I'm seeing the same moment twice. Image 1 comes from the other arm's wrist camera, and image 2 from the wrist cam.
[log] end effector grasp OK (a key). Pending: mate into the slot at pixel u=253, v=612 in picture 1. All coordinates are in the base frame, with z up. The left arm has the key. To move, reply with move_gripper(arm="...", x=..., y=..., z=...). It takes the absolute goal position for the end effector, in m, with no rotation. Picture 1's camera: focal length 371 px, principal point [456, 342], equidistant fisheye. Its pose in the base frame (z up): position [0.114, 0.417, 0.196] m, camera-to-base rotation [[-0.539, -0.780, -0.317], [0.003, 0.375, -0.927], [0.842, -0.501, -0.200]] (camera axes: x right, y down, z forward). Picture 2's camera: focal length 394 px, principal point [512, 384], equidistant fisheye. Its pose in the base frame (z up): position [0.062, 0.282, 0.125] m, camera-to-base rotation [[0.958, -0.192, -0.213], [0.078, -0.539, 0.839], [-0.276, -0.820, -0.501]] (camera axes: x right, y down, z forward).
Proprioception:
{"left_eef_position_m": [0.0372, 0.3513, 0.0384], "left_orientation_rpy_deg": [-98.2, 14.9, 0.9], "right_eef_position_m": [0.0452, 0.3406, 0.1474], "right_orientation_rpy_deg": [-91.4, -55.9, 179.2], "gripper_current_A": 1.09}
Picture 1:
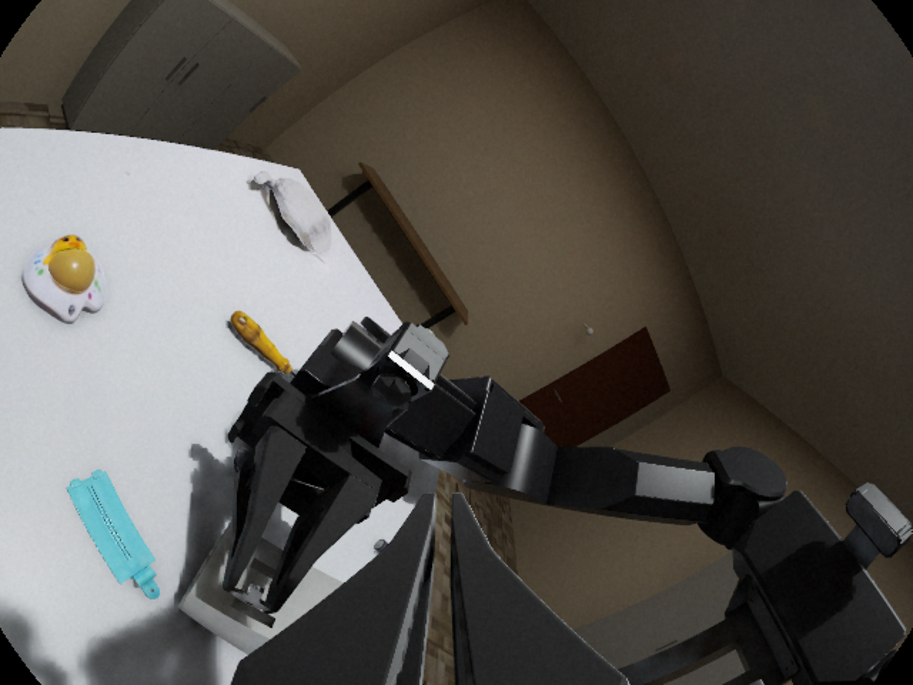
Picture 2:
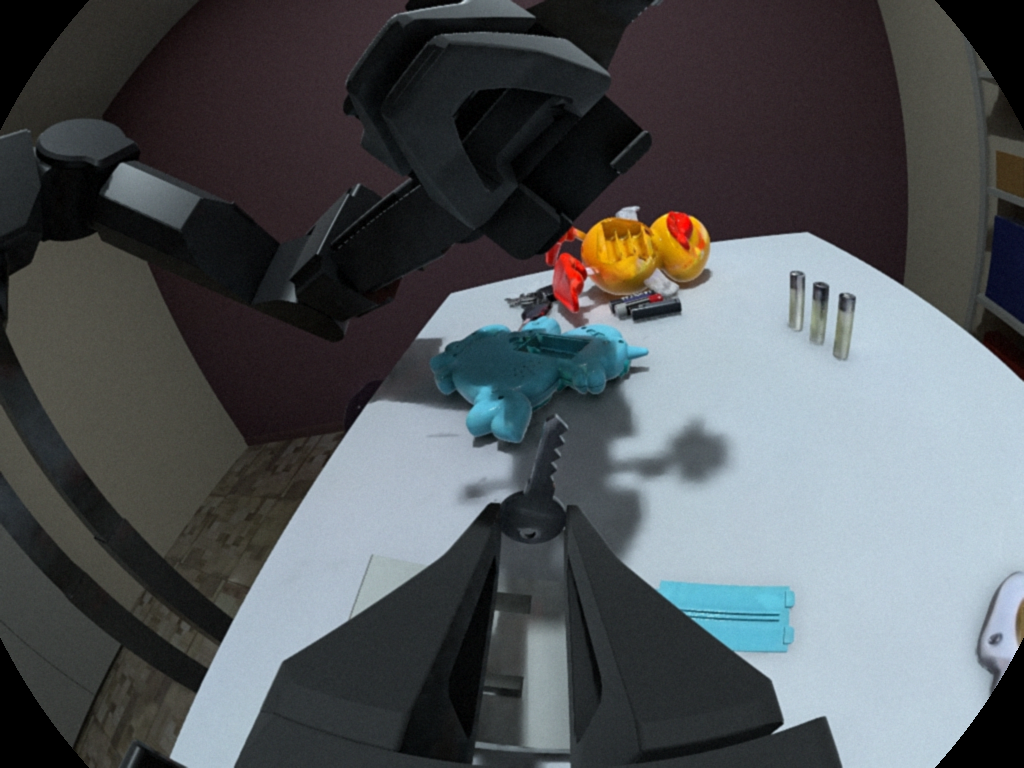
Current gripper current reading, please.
1.09 A
